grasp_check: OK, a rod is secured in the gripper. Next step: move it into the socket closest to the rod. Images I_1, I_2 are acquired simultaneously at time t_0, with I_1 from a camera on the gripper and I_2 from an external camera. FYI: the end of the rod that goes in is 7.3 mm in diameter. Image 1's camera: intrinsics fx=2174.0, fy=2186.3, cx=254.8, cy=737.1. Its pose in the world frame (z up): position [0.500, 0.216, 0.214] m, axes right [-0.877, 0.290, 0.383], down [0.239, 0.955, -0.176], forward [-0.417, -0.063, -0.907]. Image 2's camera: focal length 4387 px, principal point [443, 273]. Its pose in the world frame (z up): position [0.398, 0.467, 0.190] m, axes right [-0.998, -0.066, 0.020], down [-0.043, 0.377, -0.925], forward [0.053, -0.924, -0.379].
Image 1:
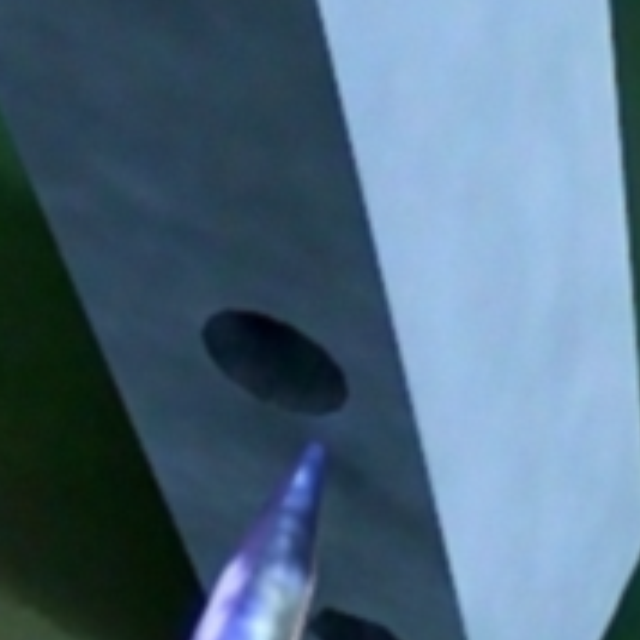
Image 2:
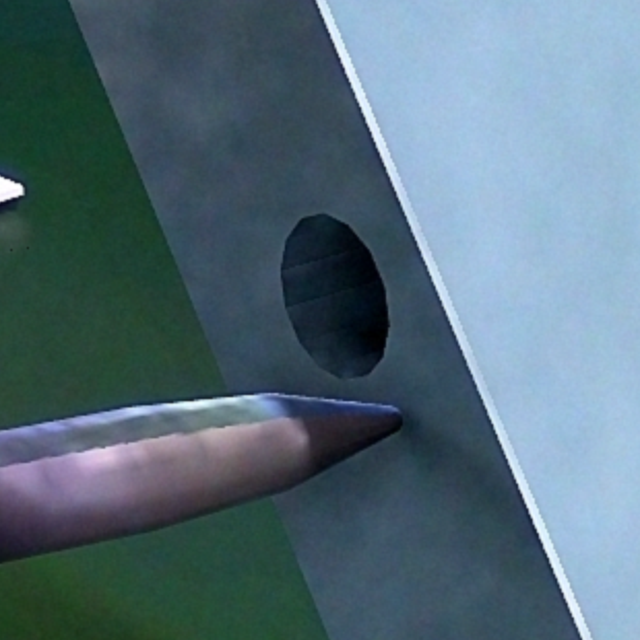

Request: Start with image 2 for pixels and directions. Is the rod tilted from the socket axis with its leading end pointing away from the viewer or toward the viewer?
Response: Away
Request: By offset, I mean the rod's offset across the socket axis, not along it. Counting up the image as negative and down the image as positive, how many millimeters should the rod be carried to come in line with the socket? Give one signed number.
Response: -9.6 mm
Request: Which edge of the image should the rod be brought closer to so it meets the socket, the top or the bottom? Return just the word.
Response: top
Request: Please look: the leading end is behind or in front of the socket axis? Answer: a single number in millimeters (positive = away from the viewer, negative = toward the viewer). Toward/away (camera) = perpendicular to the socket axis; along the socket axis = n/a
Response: -3.1
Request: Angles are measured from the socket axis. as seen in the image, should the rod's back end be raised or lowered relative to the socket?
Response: it should be lowered.
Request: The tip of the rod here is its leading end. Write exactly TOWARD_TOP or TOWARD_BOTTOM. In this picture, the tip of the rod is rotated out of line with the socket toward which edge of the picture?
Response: TOWARD_BOTTOM
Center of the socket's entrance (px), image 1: [274, 363]
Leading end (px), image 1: [314, 449]
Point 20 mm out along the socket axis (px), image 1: [157, 575]
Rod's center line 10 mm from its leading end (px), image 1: [278, 550]
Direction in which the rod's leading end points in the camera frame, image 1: [0.29, -0.84, 0.45]
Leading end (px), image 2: [393, 419]
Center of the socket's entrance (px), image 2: [334, 297]
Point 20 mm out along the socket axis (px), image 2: [107, 364]
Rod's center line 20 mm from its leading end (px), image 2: [186, 460]
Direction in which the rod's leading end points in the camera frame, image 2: [0.69, -0.12, 0.71]
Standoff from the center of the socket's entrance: 0.5 mm
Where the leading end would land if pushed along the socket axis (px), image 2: [398, 417]
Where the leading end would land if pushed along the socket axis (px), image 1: [316, 444]
